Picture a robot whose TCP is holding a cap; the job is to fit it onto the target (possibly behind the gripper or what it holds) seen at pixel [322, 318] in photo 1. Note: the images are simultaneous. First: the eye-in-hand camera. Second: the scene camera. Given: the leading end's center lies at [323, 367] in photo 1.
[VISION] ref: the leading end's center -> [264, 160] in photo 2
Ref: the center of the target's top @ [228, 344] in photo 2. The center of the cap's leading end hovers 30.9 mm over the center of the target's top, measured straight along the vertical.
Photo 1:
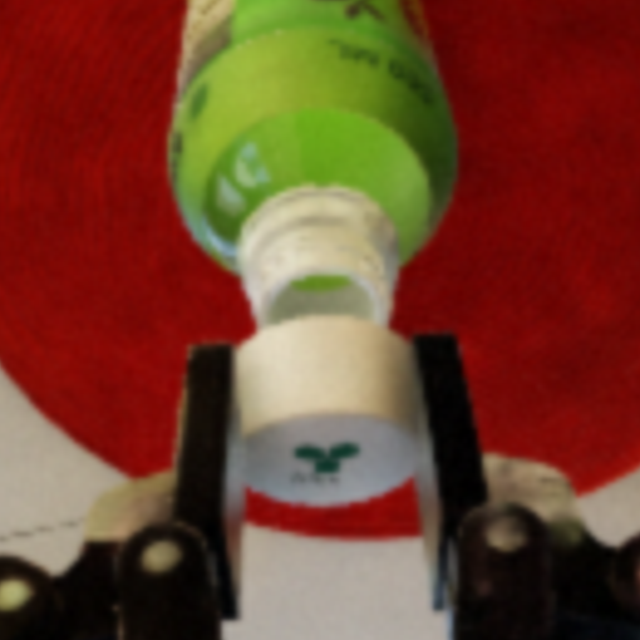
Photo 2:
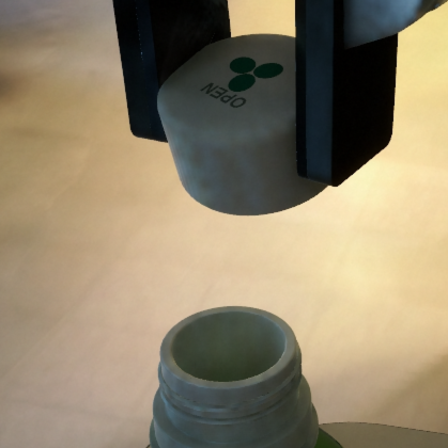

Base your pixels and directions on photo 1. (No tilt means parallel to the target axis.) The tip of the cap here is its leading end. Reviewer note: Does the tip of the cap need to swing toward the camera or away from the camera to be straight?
The tip needs to swing 15° away from the camera.
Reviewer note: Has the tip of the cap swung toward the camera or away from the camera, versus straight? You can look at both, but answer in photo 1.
The tip has swung 15° toward the camera.
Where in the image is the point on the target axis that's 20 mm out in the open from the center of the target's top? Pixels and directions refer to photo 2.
[222, 252]
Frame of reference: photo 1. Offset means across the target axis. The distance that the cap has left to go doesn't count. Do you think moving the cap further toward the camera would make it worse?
Yes
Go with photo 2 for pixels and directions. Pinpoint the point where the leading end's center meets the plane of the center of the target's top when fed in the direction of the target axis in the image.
[269, 302]
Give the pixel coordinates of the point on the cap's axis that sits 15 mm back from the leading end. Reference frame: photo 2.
[247, 91]
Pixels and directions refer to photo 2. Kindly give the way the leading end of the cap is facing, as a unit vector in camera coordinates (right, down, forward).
[0.10, 0.69, 0.72]
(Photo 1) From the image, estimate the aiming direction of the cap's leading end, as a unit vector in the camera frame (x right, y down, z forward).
[0.00, -0.77, 0.64]
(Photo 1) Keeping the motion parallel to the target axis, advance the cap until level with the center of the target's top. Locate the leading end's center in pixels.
[316, 255]
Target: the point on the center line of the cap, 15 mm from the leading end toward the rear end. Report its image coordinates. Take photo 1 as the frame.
[327, 450]
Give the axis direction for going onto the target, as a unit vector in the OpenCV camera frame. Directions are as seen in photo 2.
[-0.02, 0.84, 0.54]
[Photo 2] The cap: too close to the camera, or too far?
Too far
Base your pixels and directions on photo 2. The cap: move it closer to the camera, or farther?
Closer
